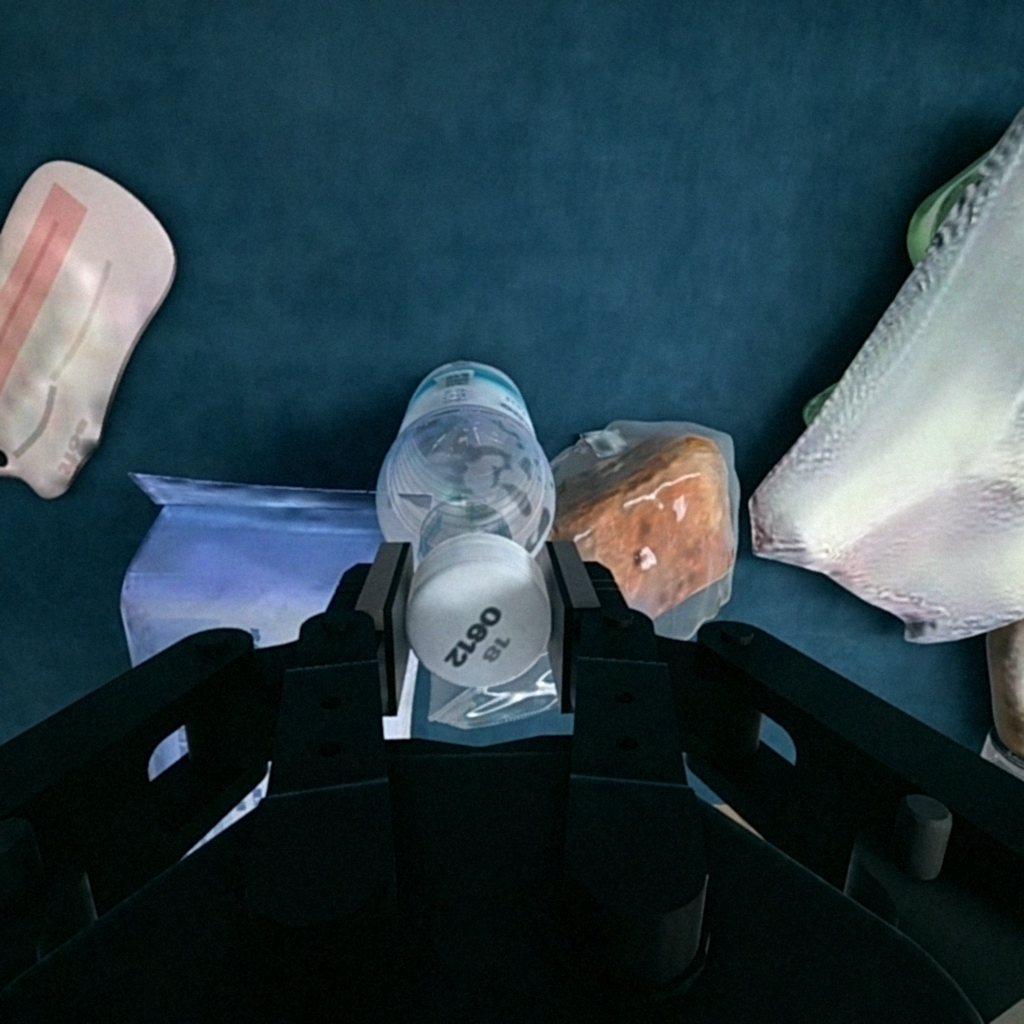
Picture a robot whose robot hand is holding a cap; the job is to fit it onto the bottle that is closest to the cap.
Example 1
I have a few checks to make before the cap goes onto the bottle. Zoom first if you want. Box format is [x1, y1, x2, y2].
[380, 420, 630, 670]
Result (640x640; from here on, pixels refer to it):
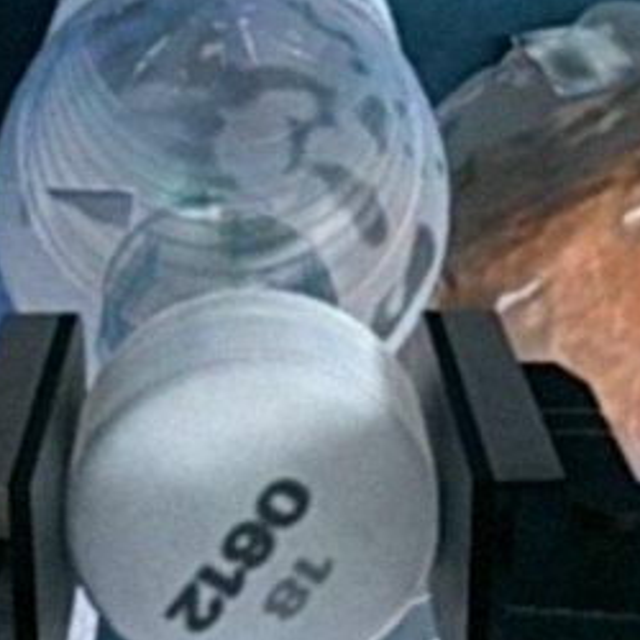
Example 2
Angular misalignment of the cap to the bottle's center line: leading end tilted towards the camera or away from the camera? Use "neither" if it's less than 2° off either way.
neither
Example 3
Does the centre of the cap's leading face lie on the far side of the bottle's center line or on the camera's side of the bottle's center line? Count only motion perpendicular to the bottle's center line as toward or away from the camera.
camera's side
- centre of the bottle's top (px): [218, 367]
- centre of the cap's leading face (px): [251, 441]
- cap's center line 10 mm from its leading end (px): [252, 496]
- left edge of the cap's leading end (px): [79, 442]
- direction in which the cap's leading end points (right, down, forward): [-0.05, -0.36, 0.93]
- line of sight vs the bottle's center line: 26°
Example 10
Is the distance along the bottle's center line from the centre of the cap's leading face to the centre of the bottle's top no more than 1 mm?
no
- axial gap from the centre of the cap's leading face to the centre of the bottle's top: 23.4 mm
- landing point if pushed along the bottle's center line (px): [249, 330]
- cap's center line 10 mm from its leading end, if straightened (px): [252, 498]
